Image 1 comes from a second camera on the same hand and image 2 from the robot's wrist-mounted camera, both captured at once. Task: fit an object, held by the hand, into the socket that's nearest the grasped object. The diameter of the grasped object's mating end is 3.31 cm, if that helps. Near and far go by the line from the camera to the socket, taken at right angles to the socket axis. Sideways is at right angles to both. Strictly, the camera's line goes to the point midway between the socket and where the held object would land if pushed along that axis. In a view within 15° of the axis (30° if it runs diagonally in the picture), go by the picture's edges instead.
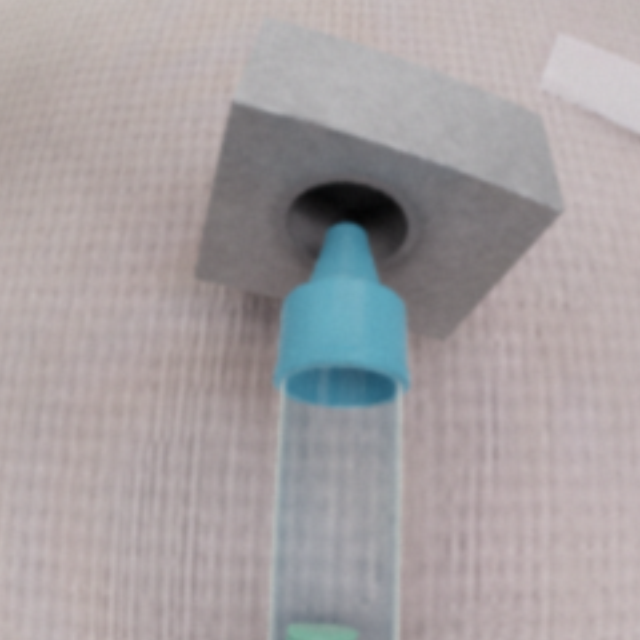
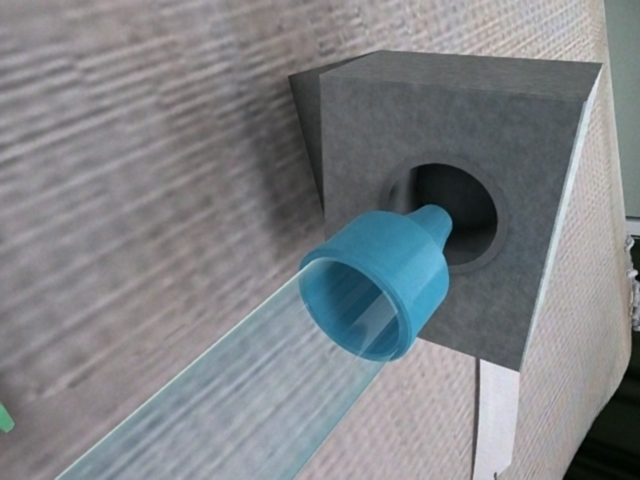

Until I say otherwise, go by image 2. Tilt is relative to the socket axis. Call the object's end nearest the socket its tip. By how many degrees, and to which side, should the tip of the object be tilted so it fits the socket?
4° to the left

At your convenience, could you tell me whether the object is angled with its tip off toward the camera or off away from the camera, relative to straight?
Toward

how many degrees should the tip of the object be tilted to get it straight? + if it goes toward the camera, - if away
-8°
